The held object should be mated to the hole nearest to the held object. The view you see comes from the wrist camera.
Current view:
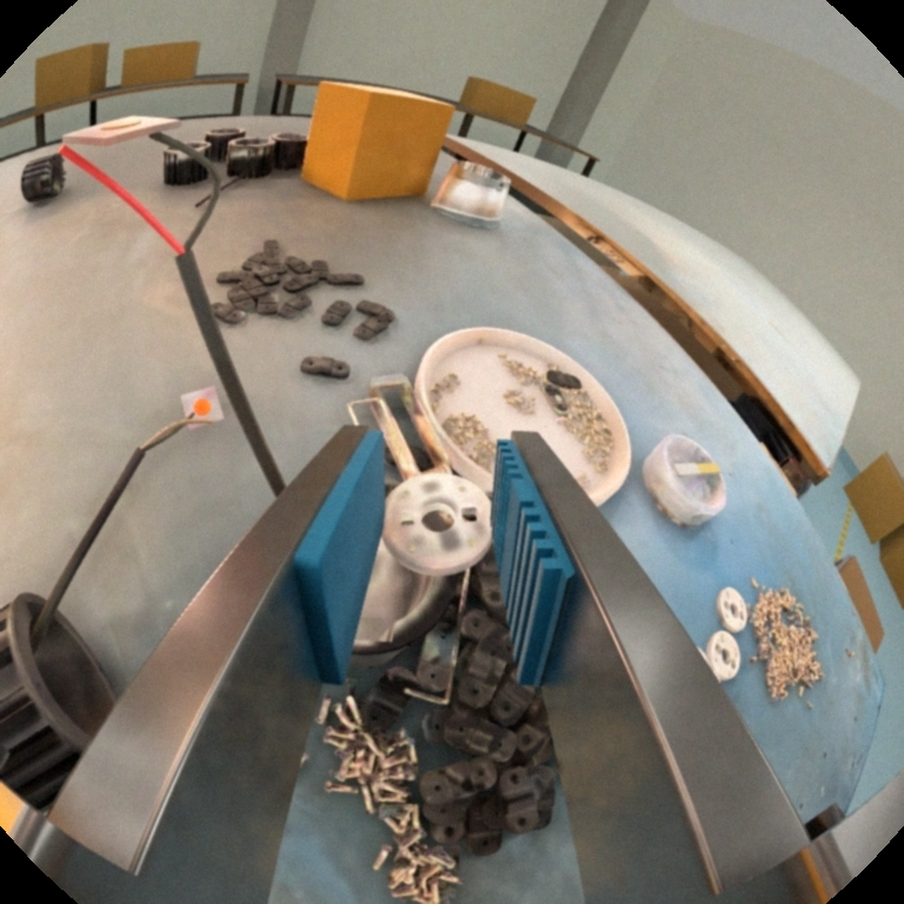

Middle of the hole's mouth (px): x=362, y=554
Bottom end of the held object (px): x=437, y=524
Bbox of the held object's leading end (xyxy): [380, 479, 494, 575]
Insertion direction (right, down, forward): [-0.30, 0.59, 0.75]
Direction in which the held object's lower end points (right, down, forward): [-0.04, 0.68, 0.74]
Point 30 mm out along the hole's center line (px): x=380, y=493
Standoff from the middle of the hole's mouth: 16.7 mm
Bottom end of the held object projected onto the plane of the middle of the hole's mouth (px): x=420, y=552

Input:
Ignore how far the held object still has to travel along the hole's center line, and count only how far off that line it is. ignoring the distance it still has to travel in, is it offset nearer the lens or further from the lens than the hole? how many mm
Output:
further from the lens, 7.5 mm

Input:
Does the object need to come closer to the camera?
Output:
Yes.

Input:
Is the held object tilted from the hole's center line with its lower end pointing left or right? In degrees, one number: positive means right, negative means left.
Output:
16

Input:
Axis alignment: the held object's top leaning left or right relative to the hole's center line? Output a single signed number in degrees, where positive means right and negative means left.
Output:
-16

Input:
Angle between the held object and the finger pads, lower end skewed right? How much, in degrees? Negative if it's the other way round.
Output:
0

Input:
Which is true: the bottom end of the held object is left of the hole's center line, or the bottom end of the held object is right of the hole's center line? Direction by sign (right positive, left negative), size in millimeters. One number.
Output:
13.1
